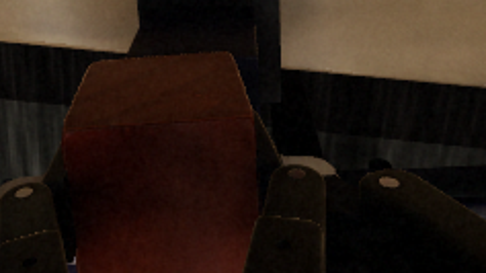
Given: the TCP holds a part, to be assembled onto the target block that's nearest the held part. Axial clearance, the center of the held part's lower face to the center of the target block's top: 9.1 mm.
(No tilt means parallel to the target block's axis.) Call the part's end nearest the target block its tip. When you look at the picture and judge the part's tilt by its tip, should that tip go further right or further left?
The tip should go further right.
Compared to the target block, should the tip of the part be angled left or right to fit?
Right.
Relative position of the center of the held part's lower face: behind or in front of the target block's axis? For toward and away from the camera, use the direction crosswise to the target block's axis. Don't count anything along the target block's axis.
In front
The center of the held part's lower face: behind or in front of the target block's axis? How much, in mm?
2 mm in front
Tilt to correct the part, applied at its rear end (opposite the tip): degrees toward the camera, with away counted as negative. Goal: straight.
-9°
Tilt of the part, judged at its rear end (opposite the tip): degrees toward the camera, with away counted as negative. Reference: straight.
9°
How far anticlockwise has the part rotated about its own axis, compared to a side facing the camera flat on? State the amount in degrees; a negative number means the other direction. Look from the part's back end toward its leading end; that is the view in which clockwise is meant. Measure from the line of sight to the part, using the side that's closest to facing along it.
+5
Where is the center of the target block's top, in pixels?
(193, 116)
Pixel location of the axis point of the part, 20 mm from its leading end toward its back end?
(166, 151)
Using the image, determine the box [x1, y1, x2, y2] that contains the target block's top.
[123, 57, 261, 174]
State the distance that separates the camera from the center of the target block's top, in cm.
19.1 cm
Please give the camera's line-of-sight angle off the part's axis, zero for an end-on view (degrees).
27
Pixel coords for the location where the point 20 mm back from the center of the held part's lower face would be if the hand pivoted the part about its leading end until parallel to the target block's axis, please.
(157, 159)
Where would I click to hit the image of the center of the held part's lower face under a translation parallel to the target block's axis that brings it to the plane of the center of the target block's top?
(169, 107)
